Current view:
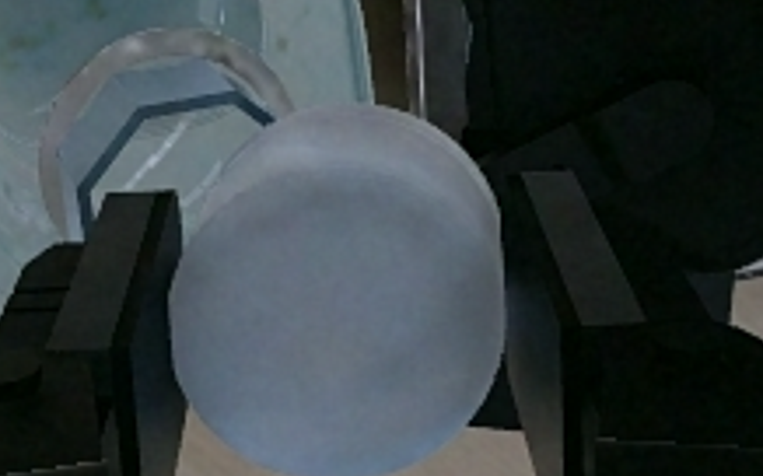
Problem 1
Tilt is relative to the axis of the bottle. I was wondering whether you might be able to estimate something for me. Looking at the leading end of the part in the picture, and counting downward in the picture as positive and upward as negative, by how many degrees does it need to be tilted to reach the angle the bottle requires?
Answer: +2°

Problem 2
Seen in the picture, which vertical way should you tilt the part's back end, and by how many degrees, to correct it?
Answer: Up, 2°

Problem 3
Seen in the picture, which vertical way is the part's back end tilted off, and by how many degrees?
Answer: Down, 2°

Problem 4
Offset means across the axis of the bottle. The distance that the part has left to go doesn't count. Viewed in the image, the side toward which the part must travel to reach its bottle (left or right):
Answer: Left

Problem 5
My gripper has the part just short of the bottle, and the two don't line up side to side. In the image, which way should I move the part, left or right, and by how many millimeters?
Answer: Left, 13.6 mm

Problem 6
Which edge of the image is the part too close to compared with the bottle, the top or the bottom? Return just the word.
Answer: bottom

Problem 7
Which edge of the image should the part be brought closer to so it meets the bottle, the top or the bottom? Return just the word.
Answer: top

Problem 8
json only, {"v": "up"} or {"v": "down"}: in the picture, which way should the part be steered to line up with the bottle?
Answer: {"v": "up"}

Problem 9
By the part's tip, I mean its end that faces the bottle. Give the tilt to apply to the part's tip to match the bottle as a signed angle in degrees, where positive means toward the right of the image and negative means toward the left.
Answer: -16°
